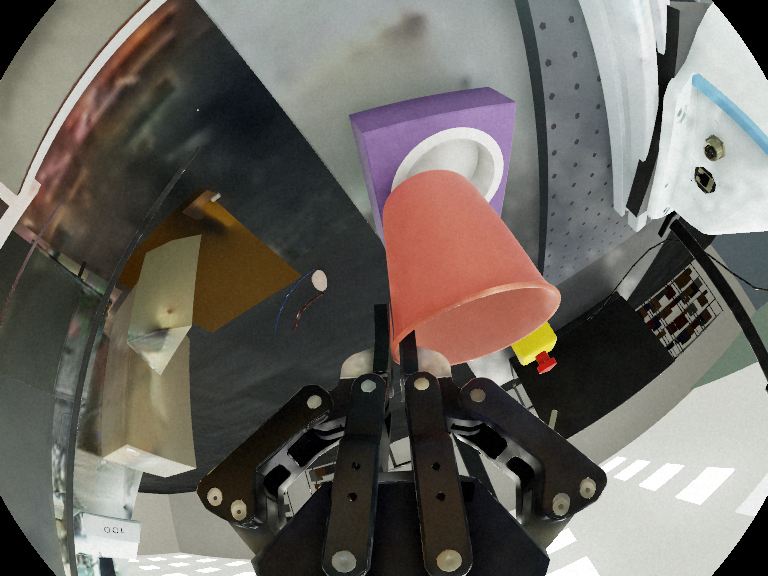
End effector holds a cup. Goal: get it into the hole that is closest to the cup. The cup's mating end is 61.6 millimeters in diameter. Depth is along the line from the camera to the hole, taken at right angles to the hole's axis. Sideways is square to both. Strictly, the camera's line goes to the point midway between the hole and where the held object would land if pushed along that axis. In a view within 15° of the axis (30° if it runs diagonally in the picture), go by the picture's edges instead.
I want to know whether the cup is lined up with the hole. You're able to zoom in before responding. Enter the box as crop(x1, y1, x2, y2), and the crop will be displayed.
crop(210, 50, 570, 410)
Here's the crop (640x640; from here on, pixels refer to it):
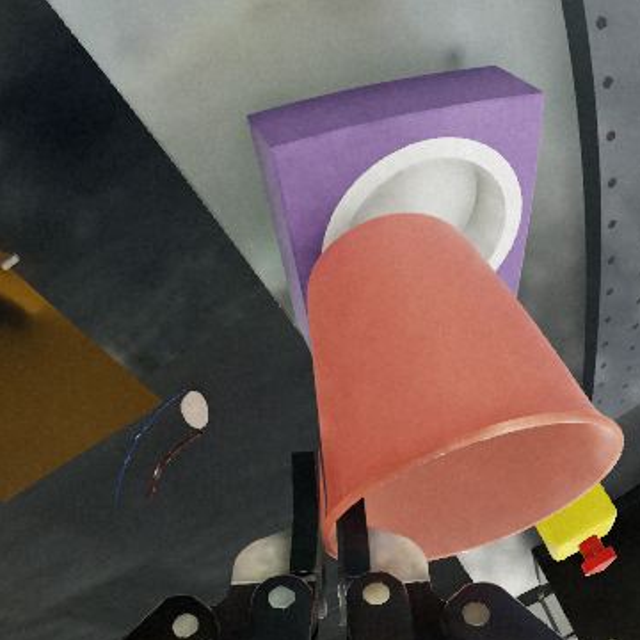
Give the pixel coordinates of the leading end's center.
(390, 278)
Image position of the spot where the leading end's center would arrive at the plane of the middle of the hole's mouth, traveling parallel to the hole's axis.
(384, 270)
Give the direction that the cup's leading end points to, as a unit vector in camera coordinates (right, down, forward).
[-0.19, -0.83, 0.52]
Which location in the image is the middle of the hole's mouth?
(428, 240)
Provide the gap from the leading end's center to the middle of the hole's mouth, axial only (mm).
4.6 mm
